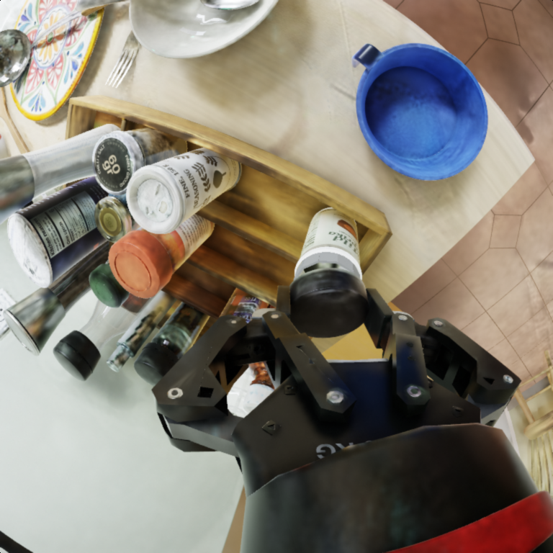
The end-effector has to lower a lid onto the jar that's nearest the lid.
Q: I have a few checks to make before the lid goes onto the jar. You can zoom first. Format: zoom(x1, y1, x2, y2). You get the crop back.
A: zoom(250, 220, 380, 350)
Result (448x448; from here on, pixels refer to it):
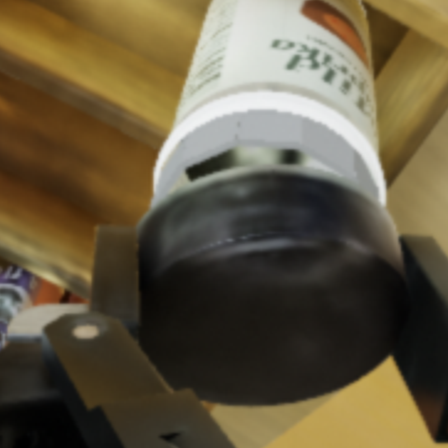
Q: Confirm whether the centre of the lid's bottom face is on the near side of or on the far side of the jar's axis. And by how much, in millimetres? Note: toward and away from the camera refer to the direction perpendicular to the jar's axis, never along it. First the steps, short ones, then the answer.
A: Leading end at (262, 263), jar at (263, 241)
Gap along the axis ≈ 7.5 mm
Pushed straight on, it lands at (265, 239)
Its miss has a component of 1.6 px to the near side
Scale that way ≈ 4.24 px/mm
Offset = 1.6 / 4.24 = 0.4 mm
Answer: 0.4 mm to the near side
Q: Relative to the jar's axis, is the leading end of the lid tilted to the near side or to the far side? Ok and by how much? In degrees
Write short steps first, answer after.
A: Leading end at (262, 263)
10 mm back along its center line: (267, 306)
If it were straight, that would be at (258, 297)
The difference has a component of 8.9 px to the far side
At about 4.35 px/mm, that's 8.9 / 4.35 = 2.0 mm
Its back end leans asin(2.0 / 10) = 12° that way, so its leading end points to the near side
Answer: 12° to the near side
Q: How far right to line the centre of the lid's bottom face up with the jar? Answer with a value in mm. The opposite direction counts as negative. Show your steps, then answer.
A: Leading end at (262, 263), jar at (263, 241)
Gap along the axis ≈ 7.5 mm
Pushed straight on, it lands at (265, 239)
Its miss has a component of 1.5 px right
Scale that way ≈ 5.17 px/mm
Offset = 1.5 / 5.17 = 0.3 mm
Answer: -0.3
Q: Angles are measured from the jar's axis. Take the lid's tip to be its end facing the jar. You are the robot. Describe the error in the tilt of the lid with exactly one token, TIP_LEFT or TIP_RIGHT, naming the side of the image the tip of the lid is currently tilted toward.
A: TIP_LEFT
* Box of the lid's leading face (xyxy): [124, 163, 397, 343]
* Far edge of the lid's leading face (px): (247, 344)
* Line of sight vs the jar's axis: 36°
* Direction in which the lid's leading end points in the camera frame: [0.04, -0.71, 0.70]
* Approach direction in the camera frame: [0.22, -0.54, 0.81]
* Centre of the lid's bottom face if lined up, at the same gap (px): (260, 264)
